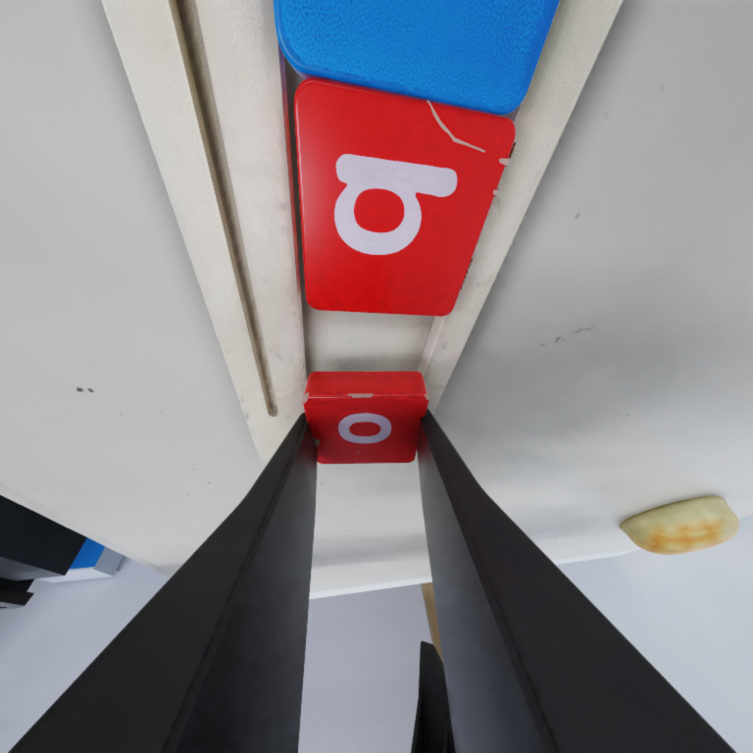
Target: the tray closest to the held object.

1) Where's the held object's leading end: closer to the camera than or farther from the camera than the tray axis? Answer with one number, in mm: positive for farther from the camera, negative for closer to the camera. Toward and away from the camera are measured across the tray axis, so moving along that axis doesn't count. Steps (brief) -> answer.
Leading end at (365, 409), tray at (362, 399)
Gap along the axis ≈ 2.8 mm
Pushed straight in, it lands at (364, 402)
Its miss has a component of 3.5 px farther from the camera
Scale that way ≈ 2.06 px/mm
Offset = 3.5 / 2.06 = 1.7 mm
Answer: +1.7

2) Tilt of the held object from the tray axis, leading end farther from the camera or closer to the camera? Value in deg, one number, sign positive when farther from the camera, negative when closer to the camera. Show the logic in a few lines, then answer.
Leading end at (365, 409)
10 mm back along its center line: (365, 437)
If it were straight, that would be at (369, 437)
The difference has a component of 0.9 px closer to the camera
At about 1.95 px/mm, that's 0.9 / 1.95 = 0.5 mm
Its tail end leans asin(0.5 / 10) = 3° that way, so its leading end points farther from the camera
Answer: +3

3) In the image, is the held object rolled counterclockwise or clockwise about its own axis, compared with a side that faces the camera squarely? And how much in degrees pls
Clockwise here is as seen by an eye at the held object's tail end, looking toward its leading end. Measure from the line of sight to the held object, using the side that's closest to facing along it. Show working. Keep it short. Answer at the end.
Across its leading end, its midline runs from (314, 409) to (416, 409)
Square to the camera, that would run from (314, 410) to (416, 409)
So it's rolled about 0°
Answer: 0°

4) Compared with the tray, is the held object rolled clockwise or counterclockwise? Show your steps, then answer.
Across its leading end, its midline runs from (314, 409) to (416, 409)
Matched to the tray, that would run from (313, 406) to (415, 412)
So it's rolled about 6° counterclockwise
Answer: counterclockwise

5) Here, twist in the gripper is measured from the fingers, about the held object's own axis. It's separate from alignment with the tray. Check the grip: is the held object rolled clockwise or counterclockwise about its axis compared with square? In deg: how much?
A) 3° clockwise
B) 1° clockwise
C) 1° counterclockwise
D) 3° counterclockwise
A

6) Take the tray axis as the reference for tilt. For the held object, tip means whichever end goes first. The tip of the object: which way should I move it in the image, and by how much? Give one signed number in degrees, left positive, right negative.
5°

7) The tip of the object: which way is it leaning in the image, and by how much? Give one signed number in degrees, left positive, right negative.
-5°
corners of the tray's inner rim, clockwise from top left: (296, 289), (451, 300), (395, 454), (310, 457)
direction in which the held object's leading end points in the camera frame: [-0.04, -0.67, 0.74]
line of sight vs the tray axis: 50°
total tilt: 6°
